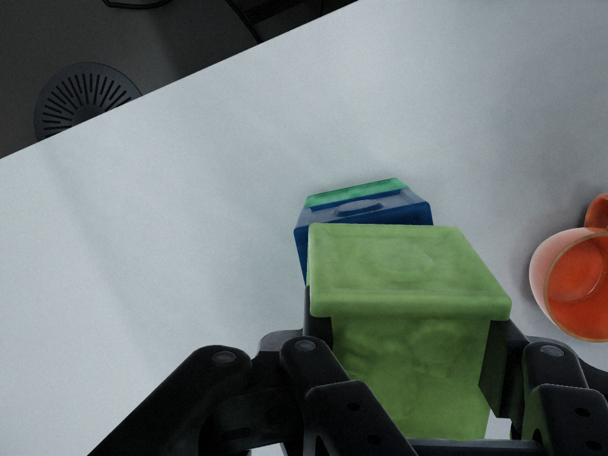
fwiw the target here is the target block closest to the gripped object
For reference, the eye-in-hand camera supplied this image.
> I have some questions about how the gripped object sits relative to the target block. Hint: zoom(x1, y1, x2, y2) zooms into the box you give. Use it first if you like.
zoom(200, 90, 540, 430)
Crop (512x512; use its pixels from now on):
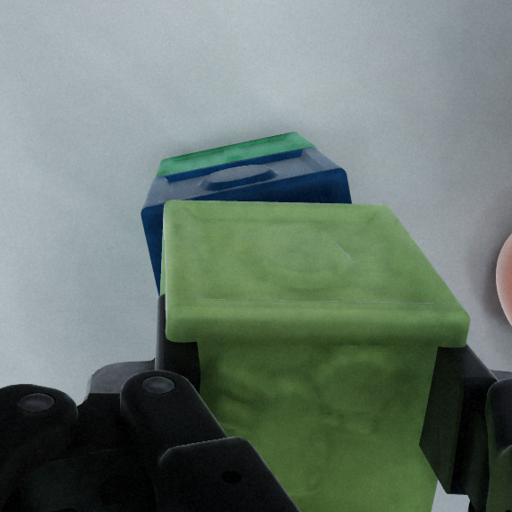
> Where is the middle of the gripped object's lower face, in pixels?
[267, 299]
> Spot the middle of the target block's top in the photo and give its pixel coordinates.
[261, 289]
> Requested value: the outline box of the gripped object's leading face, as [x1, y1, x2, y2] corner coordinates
[155, 196, 390, 391]
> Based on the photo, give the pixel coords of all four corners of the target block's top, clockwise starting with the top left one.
[138, 209], [346, 167], [381, 368], [181, 403]
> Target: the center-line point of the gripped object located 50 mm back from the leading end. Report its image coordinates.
[302, 426]
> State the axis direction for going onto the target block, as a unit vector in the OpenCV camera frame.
[0.05, -0.19, 0.98]
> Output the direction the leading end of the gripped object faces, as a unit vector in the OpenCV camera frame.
[-0.01, -0.38, 0.92]
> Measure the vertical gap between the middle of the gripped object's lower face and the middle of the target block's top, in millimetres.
8.6 mm
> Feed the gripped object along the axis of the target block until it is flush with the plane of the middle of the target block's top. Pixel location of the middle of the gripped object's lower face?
[264, 289]
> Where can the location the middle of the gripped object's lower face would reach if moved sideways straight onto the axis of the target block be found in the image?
[264, 299]
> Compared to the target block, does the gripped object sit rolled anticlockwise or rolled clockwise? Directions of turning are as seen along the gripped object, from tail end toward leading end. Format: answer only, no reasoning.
Clockwise
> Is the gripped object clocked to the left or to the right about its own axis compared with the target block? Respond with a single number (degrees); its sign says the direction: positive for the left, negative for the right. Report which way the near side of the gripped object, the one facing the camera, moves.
-14
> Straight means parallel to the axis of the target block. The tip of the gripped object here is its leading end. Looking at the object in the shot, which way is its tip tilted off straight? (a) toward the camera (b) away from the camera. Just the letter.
a
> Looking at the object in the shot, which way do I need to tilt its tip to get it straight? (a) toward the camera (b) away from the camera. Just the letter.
b
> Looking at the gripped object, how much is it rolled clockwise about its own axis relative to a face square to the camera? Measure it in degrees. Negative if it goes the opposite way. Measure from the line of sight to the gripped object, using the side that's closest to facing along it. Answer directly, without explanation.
18
